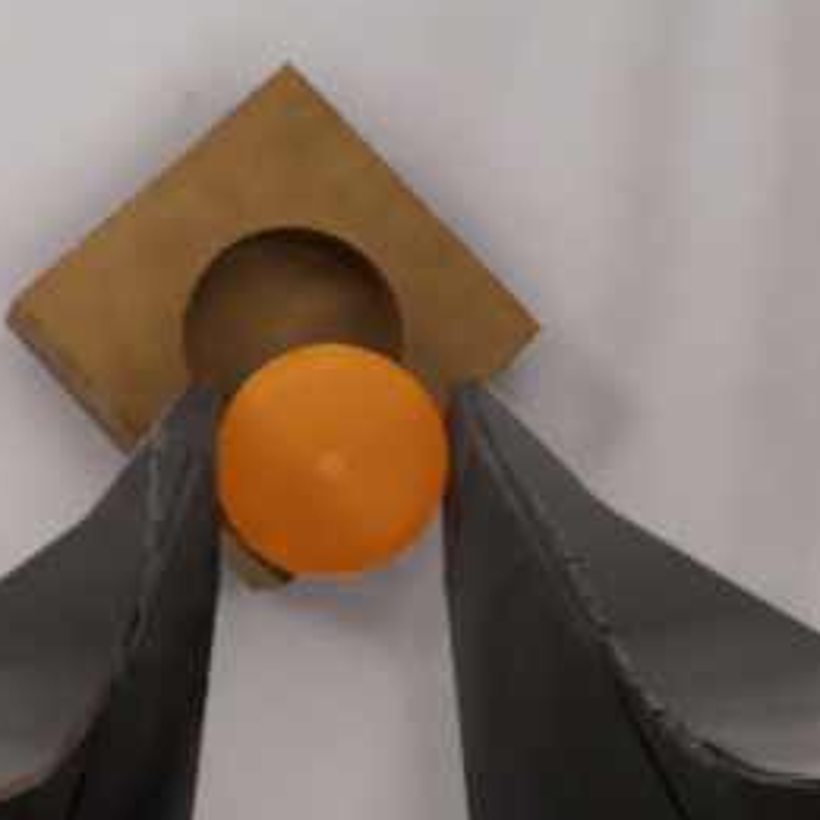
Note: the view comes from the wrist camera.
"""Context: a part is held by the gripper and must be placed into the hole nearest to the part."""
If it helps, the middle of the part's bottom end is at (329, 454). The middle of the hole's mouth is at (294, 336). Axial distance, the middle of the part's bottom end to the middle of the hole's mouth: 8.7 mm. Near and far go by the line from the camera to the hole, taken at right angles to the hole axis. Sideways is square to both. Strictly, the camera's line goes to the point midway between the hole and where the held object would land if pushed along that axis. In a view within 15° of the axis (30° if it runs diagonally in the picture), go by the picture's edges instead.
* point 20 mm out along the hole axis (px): (345, 299)
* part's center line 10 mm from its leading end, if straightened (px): (357, 443)
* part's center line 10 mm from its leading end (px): (331, 463)
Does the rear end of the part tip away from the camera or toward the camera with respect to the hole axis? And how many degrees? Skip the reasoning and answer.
17° toward
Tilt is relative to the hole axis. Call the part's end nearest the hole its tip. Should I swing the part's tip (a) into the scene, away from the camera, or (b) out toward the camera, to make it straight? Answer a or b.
b
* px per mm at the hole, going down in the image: 9.8
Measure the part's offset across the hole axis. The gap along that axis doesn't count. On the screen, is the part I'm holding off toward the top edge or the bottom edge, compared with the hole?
bottom
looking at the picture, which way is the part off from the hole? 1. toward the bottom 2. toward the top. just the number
1
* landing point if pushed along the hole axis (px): (307, 462)
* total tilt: 17°
